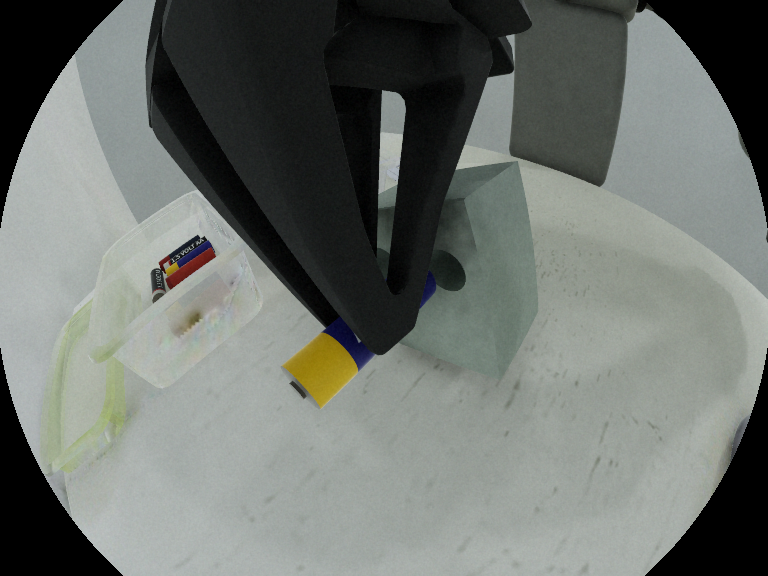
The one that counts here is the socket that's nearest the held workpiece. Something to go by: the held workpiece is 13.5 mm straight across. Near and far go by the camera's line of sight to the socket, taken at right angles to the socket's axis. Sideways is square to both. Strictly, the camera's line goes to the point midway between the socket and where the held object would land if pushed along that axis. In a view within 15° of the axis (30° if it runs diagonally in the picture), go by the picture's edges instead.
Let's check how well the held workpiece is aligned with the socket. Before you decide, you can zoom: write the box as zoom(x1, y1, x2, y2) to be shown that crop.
zoom(270, 190, 490, 410)
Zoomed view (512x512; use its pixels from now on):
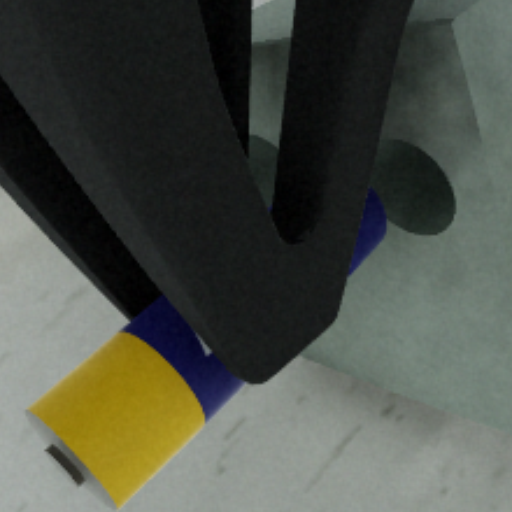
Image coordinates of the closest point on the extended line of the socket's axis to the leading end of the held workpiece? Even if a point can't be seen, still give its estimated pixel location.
(391, 202)
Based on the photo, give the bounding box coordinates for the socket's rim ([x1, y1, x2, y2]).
[359, 138, 455, 235]
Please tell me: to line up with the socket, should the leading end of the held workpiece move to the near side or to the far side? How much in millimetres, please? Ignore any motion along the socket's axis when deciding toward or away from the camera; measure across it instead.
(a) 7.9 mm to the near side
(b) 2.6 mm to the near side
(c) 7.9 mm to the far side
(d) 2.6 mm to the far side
a
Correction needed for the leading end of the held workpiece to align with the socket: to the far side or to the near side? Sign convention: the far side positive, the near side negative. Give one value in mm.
-7.9
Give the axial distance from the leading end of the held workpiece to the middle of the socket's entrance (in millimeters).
3.4 mm
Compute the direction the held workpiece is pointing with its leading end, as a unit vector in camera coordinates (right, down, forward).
[0.62, -0.53, 0.57]
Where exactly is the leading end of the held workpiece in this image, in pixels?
(345, 207)
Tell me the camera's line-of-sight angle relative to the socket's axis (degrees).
49 deg
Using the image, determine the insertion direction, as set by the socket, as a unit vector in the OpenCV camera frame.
[0.67, -0.56, 0.49]
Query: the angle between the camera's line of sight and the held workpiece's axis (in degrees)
48 deg
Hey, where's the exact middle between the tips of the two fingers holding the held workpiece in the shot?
(239, 333)
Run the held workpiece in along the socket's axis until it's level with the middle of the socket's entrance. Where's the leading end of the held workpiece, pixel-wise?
(359, 194)
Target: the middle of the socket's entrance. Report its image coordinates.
(406, 188)
